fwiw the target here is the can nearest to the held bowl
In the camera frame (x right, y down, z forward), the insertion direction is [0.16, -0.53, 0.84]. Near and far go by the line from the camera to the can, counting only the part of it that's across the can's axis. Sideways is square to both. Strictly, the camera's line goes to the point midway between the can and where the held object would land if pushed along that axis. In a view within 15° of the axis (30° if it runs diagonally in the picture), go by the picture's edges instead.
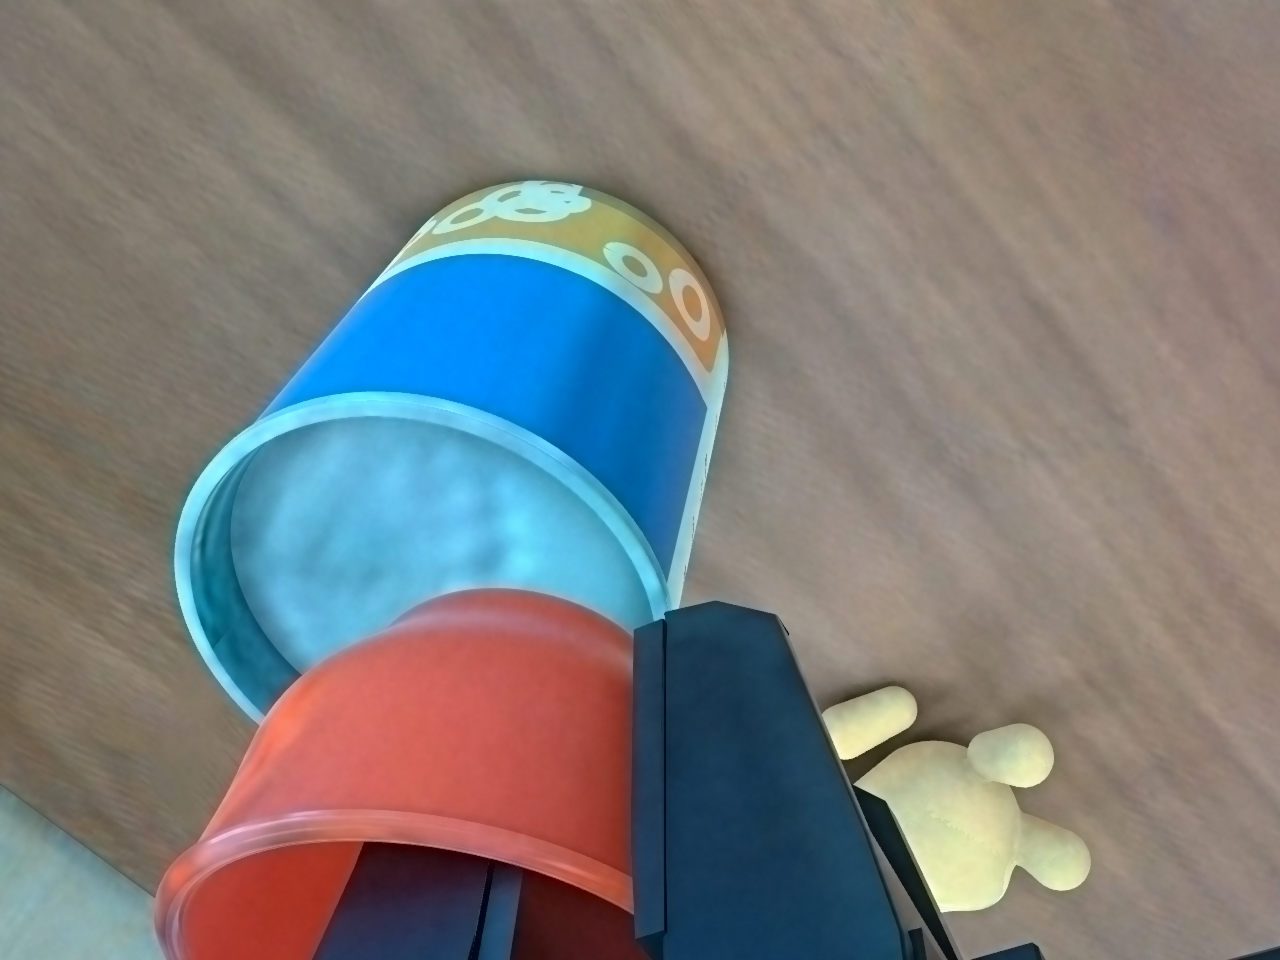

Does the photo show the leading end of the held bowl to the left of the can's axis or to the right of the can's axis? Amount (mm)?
13 mm right
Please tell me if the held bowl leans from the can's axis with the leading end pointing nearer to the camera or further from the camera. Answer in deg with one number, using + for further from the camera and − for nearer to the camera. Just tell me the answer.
-8.4
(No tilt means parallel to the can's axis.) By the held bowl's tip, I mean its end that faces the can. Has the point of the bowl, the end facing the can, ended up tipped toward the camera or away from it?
Toward the camera
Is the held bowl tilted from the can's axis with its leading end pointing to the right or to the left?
left
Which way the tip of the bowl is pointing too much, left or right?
It points too much to the left.
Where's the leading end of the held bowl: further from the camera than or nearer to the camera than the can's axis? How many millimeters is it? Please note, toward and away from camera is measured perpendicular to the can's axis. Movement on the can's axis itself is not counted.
24 mm nearer
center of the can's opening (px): (419, 627)
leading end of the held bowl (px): (527, 678)
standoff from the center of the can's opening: 27 mm
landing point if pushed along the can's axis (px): (580, 526)
